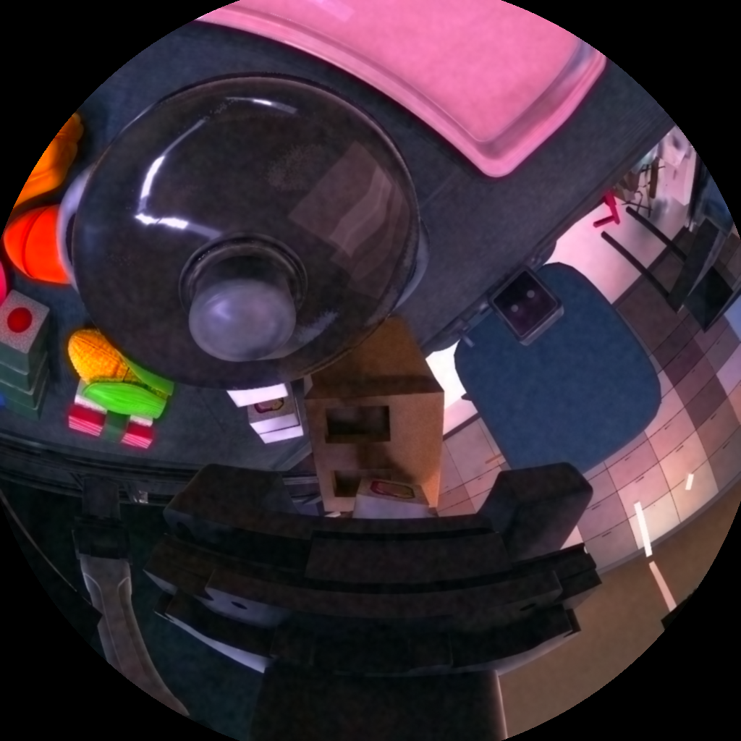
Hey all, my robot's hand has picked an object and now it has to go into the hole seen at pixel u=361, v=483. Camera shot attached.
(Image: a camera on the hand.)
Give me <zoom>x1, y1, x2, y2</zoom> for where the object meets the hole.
<zoom>310, 380, 530, 600</zoom>
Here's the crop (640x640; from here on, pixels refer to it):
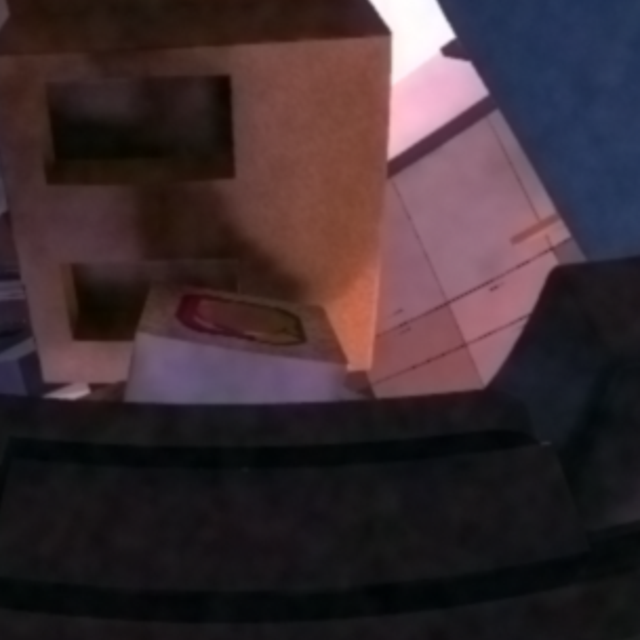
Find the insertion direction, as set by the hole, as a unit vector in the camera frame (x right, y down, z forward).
[0.02, -0.26, 0.97]
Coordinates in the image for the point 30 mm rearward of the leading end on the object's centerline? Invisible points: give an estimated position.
(231, 391)
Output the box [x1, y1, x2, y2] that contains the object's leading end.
[136, 278, 323, 394]
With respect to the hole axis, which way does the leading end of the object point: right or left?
right
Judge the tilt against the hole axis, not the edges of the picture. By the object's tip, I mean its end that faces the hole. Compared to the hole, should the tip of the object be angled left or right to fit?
Left.
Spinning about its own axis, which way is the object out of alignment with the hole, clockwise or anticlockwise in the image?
It's out clockwise.
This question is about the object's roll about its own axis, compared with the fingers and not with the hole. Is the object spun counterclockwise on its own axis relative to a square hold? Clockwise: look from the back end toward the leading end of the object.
no
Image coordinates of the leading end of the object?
(229, 339)
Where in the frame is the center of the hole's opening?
(151, 302)
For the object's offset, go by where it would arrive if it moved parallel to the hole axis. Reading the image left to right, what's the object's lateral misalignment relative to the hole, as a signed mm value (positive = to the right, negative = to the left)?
+17.0 mm
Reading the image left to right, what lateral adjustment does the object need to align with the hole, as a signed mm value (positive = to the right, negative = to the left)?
-17.0 mm
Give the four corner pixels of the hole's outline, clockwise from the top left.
(58, 261), (238, 256), (240, 338), (72, 341)
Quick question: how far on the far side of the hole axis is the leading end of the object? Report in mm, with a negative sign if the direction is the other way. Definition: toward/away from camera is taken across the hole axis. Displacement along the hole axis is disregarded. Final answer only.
3.2
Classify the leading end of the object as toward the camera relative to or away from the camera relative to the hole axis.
away
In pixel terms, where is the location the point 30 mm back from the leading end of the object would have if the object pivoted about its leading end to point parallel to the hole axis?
(234, 441)
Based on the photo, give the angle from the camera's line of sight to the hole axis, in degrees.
39°
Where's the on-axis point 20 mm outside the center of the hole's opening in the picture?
(146, 363)
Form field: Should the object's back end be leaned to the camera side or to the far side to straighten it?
The back end should be leaned 23° to the far side.
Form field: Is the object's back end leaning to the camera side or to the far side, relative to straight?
The back end leans 23° to the camera side.
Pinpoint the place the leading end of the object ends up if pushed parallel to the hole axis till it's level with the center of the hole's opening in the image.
(228, 314)
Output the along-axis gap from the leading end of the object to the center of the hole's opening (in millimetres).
8.7 mm
